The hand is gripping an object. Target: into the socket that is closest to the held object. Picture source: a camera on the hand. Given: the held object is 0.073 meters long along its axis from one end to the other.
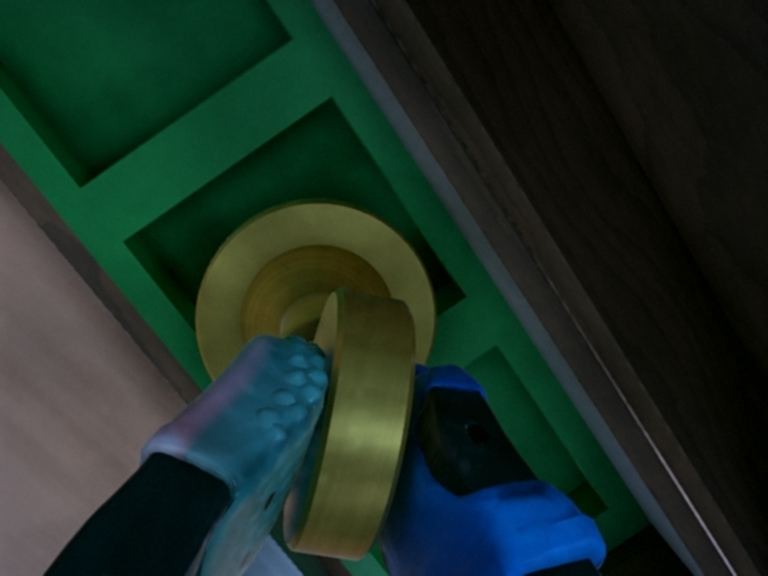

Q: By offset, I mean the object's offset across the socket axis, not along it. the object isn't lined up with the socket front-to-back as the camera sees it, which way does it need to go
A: forward, toward the camera

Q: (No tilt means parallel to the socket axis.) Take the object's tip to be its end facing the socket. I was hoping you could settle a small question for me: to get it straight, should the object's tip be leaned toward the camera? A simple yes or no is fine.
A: Yes

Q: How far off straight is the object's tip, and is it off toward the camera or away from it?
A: 6°, away from the camera

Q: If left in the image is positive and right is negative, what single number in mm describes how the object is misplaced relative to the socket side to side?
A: -1 mm

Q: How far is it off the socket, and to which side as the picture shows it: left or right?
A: 1 mm to the right

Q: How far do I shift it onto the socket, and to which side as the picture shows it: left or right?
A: 1 mm to the left
